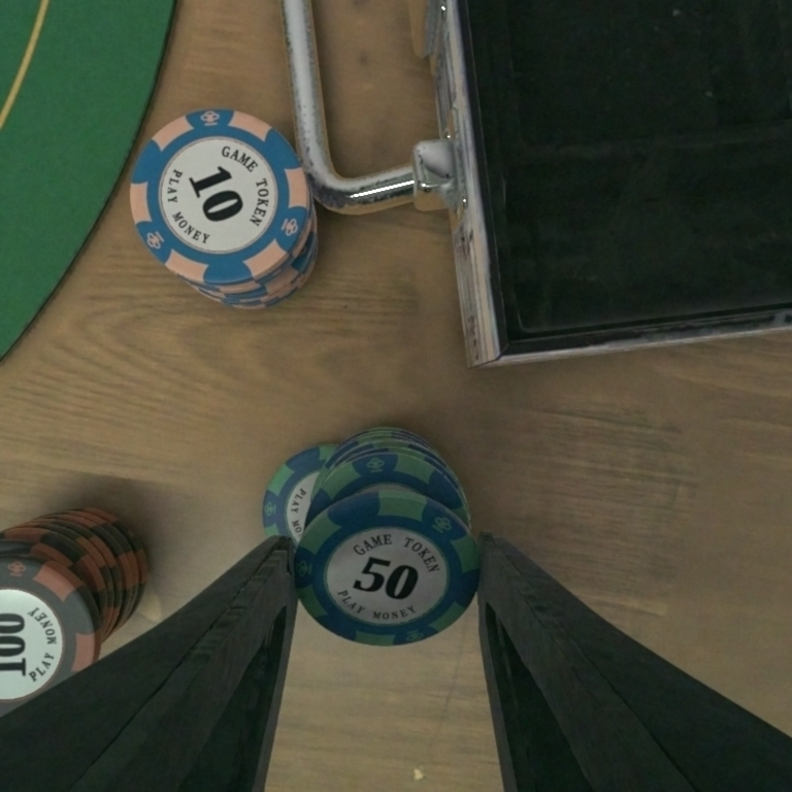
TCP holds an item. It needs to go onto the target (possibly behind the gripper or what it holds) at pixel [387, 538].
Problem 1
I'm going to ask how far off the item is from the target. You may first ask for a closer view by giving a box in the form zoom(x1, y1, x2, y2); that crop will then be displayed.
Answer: zoom(210, 360, 540, 690)
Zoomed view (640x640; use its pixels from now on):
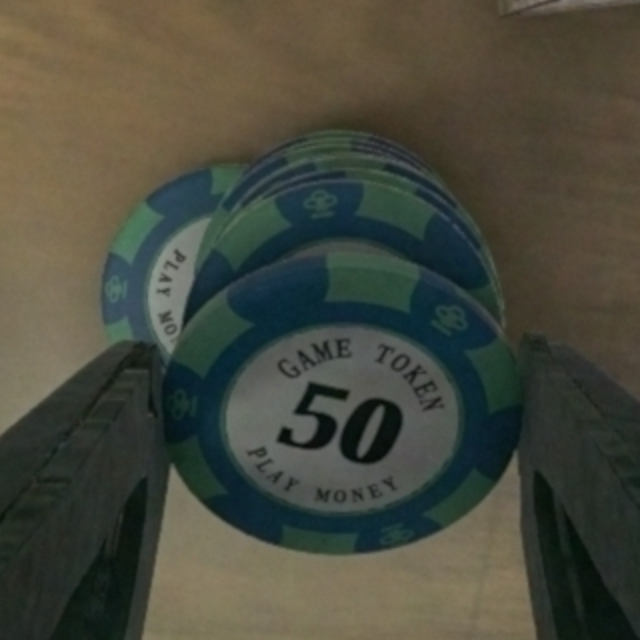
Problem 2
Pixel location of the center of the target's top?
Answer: (342, 347)
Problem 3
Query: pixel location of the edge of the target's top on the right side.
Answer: (507, 343)
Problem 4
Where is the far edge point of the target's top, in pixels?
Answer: (345, 512)
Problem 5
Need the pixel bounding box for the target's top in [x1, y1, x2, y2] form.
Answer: [177, 182, 507, 511]
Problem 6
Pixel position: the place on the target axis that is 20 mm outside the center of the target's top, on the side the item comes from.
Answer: (343, 417)
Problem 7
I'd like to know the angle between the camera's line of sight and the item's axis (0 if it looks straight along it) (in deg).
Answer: 42°
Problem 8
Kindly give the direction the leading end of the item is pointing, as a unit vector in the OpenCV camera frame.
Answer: [-0.02, -0.34, 0.94]
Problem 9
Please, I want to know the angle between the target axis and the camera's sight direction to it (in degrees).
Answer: 19°
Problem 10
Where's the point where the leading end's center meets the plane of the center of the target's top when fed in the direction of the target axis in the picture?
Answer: (342, 378)
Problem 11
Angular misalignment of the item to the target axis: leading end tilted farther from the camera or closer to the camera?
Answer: closer
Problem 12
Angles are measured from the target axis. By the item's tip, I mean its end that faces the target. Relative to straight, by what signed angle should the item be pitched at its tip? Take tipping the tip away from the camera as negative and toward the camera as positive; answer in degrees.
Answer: -20°
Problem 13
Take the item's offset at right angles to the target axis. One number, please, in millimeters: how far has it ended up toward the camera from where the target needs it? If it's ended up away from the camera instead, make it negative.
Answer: -4 mm
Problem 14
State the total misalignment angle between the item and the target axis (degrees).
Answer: 20°
